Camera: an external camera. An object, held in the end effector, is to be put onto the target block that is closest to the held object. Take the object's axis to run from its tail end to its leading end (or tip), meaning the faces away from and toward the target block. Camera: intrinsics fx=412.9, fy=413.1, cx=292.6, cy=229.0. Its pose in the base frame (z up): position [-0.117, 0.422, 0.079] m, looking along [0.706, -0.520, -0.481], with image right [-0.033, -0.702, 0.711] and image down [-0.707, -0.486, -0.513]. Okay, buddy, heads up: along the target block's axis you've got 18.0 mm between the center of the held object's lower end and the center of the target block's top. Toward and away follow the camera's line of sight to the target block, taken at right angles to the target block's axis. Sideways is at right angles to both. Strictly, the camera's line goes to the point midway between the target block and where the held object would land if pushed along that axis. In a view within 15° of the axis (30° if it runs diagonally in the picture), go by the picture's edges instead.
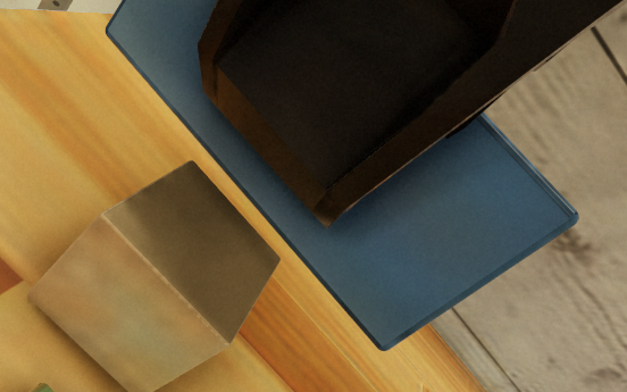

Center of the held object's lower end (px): (273, 178)
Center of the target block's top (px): (209, 240)
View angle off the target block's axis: 51.3 degrees
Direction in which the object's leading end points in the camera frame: [-0.68, 0.63, 0.38]
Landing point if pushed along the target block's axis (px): (208, 232)
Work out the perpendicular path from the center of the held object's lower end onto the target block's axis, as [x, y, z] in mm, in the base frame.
[-1.6, -0.4, 0.0]
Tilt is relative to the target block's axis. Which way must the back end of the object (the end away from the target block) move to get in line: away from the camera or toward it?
Toward it
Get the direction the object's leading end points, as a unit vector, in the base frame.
[-0.16, -0.03, -0.99]
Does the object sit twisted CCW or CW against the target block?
It sits twisted 13.1° CW.
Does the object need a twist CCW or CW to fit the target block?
It needs a 13.1° twist CCW.
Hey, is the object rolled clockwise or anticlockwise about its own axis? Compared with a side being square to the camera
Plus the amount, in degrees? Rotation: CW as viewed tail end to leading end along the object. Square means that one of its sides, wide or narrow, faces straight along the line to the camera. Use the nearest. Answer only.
12.3 degrees clockwise
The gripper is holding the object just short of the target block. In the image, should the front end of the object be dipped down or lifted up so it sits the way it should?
up
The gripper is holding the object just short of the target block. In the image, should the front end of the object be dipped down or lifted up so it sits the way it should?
up
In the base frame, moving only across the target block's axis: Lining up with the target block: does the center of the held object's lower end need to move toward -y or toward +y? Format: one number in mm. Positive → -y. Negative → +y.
+0.4
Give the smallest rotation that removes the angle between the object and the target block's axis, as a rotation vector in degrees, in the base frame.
[2, -9, 0]
